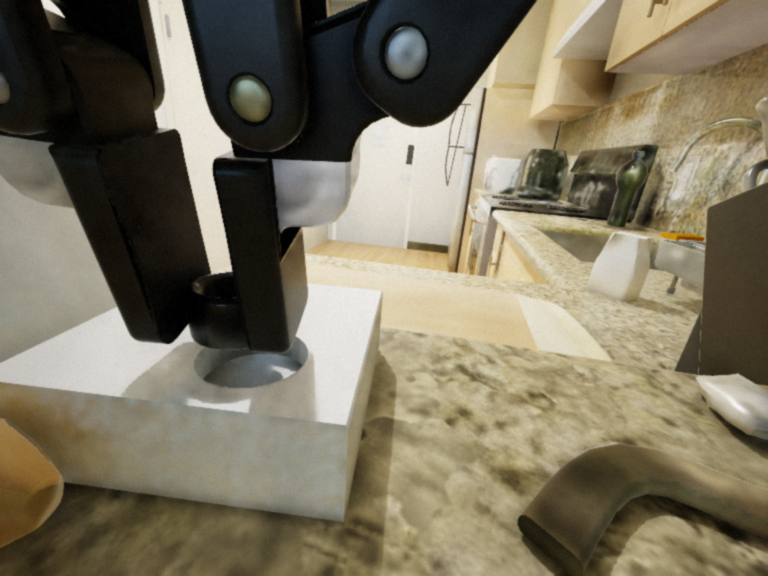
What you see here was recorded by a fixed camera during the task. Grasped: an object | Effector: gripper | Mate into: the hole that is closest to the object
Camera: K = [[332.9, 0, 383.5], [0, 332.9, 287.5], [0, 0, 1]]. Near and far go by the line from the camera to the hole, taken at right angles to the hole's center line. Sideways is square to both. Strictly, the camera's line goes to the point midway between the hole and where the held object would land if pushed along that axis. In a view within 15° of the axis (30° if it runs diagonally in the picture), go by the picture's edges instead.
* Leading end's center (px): [239, 329]
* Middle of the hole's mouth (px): [254, 354]
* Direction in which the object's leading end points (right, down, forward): [-0.08, 0.93, 0.36]
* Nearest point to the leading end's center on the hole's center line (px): [253, 342]
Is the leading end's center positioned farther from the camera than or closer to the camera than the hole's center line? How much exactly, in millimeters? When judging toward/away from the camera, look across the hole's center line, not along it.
7.1 mm farther
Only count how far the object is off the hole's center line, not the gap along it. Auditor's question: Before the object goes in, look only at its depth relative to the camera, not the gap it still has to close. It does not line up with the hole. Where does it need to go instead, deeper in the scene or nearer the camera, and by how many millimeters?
Nearer the camera, 7.1 mm
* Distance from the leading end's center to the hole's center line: 7.6 mm
